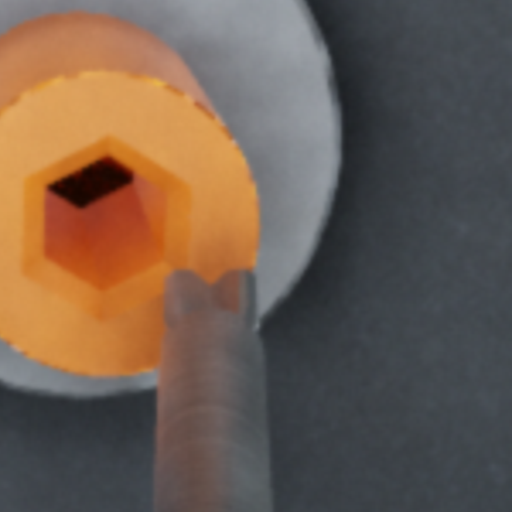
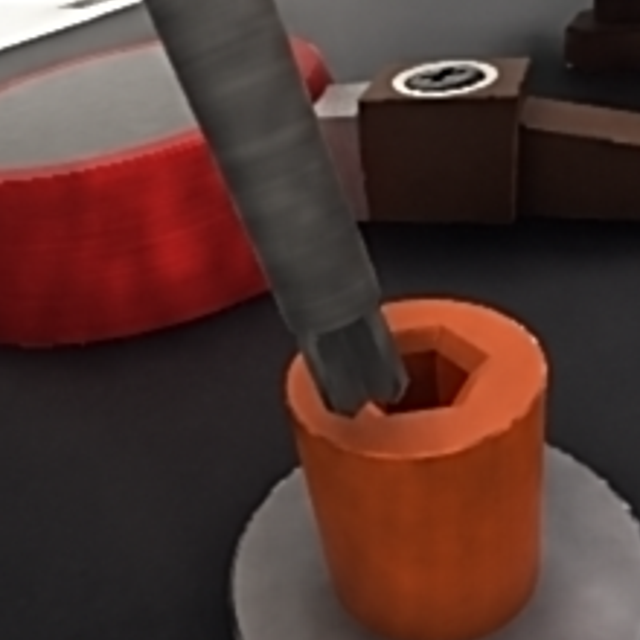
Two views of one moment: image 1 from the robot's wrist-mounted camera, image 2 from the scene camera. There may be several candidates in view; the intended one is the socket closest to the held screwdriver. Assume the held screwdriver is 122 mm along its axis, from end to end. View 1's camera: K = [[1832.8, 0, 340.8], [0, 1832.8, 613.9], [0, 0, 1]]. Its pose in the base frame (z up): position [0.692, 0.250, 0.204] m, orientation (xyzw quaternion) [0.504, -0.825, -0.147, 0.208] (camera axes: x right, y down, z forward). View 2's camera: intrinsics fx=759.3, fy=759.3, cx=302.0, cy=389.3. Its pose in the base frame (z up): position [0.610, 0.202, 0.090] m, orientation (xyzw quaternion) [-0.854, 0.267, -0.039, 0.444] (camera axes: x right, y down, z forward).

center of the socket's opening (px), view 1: (107, 230)
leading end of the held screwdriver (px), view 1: (211, 298)
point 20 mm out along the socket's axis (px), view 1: (127, 297)
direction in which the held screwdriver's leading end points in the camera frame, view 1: [-0.06, -0.62, 0.78]
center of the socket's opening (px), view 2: (411, 367)
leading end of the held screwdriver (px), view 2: (369, 395)
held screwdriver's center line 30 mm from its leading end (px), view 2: (244, 88)
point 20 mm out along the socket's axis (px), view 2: (392, 195)
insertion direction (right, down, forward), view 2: [0.17, 0.78, 0.60]
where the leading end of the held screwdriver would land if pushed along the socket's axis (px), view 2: (374, 428)
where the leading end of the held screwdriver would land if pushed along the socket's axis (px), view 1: (205, 284)

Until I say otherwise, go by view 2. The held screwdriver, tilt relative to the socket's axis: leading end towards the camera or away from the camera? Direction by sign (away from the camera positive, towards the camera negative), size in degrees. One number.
-6

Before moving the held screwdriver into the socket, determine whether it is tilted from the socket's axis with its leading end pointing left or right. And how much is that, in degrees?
right, 12°

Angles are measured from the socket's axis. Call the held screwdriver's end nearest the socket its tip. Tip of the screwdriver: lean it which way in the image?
Left

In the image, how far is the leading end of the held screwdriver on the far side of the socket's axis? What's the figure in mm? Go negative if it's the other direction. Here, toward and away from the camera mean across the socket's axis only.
-9.3

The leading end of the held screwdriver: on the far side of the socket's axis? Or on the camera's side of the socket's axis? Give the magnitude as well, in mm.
camera's side, 9.3 mm
